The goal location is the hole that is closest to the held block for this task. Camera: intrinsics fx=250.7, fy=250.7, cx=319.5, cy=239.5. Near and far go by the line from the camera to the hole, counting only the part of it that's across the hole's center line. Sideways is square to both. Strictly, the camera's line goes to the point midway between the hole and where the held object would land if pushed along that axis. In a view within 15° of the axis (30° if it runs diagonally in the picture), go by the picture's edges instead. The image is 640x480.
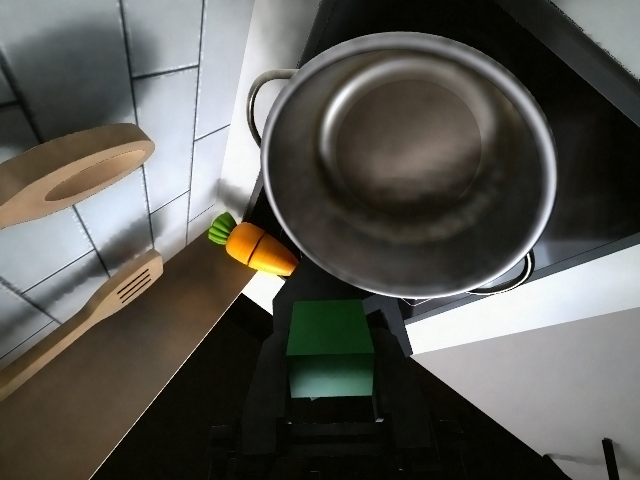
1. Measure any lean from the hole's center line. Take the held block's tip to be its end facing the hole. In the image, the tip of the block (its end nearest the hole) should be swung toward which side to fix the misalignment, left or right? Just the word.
left

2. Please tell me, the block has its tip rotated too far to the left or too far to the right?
Too far to the right.

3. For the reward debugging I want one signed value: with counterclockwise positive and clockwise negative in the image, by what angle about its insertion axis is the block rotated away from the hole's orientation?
-18°

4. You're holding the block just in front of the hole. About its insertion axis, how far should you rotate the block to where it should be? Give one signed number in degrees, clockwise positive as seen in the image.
-18°

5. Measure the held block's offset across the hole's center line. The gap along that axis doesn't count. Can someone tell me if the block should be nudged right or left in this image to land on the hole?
It should be nudged right.

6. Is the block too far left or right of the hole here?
left

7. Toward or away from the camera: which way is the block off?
Toward the camera
